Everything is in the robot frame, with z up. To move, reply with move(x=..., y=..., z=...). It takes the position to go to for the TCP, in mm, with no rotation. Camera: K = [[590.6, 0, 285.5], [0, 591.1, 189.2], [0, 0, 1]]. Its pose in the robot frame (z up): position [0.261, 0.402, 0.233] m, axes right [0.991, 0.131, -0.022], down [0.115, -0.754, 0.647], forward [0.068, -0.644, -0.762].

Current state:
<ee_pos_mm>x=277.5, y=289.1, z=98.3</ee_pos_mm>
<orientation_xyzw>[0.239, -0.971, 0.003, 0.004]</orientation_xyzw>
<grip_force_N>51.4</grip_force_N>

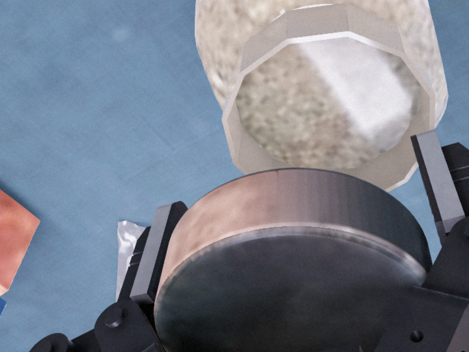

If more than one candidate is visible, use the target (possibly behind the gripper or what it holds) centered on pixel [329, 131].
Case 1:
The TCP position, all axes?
x=277.5, y=289.1, z=98.3
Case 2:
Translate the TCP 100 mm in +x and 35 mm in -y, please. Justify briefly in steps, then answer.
Now at x=277.5, y=289.1, z=98.3
Move by x=100.0, y=-35.0, z=0.0
x: 277.5 + 100.0 = 377.5
y: 289.1 - 35.0 = 254.1
z: 98.3 + 0.0 = 98.3
Answer: move(x=377.5, y=254.1, z=98.3)
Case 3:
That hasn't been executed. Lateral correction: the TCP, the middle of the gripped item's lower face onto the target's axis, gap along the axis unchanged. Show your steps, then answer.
Now at x=277.5, y=289.1, z=98.3
Move by x=5.5, y=20.2, z=0.0
x: 277.5 + 5.5 = 283.0
y: 289.1 + 20.2 = 309.3
z: 98.3 + 0.0 = 98.3
Answer: move(x=283.0, y=309.3, z=98.3)
